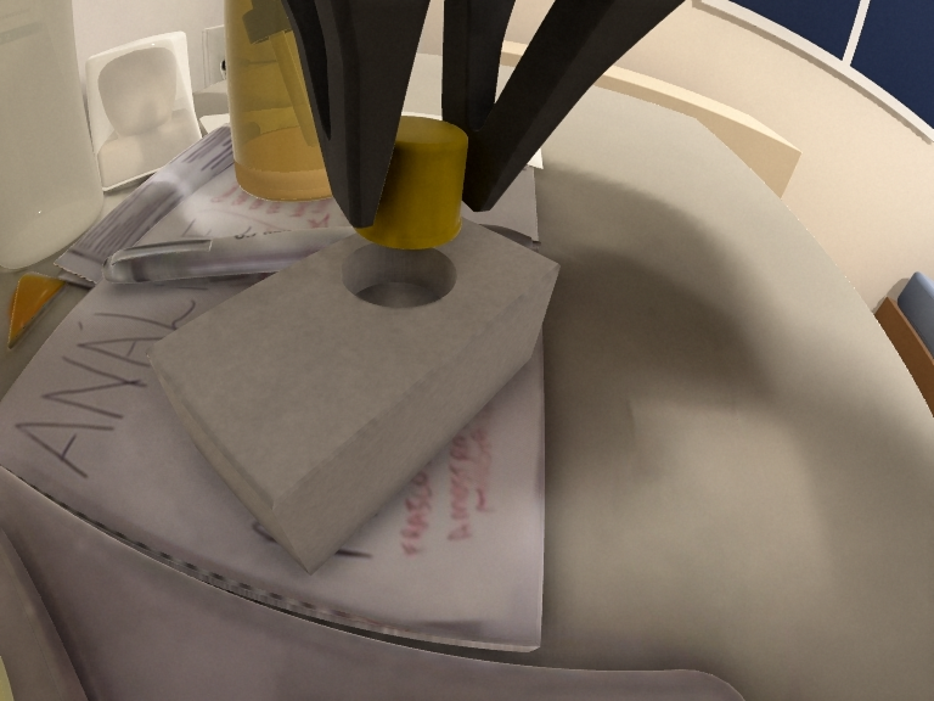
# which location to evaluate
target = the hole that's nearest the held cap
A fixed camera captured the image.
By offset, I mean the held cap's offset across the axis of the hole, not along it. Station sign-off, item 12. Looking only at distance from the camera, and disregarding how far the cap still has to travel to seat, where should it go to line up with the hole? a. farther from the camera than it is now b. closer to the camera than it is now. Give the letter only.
b
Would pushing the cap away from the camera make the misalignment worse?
Yes
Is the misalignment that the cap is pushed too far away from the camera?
Yes
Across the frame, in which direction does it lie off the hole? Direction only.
right
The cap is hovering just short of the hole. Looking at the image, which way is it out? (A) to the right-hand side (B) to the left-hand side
A
